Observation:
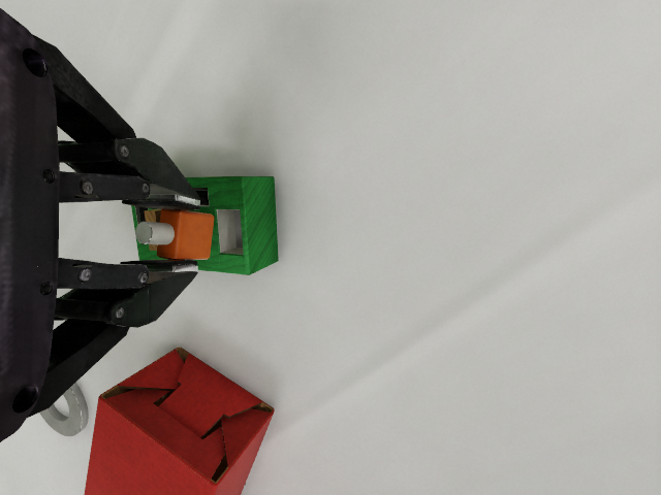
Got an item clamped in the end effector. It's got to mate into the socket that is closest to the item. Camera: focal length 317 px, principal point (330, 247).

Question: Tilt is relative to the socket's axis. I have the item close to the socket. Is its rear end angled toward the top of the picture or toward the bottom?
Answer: Top

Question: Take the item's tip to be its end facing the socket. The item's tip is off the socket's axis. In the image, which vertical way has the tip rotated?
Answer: Down

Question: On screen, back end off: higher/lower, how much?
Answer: Higher, 12°

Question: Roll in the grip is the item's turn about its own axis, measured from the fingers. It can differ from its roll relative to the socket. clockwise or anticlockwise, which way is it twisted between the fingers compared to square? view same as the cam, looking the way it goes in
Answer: clockwise

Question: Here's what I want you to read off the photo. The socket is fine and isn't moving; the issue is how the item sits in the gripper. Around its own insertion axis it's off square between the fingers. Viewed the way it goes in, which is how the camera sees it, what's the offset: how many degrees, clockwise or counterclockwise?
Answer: 6 degrees clockwise

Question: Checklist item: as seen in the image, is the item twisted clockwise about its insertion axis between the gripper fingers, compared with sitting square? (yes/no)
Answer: Yes

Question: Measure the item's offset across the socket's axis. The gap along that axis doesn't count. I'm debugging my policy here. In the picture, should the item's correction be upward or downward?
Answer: Downward

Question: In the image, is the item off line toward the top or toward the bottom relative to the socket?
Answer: Toward the top

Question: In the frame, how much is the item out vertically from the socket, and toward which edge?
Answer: 1.3 mm, toward the top edge

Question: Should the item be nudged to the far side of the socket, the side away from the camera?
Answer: No

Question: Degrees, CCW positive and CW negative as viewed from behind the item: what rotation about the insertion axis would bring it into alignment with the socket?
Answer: 5°

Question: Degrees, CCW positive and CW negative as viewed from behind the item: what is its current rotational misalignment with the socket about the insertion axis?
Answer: -5°

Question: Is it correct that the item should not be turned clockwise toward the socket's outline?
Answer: Yes
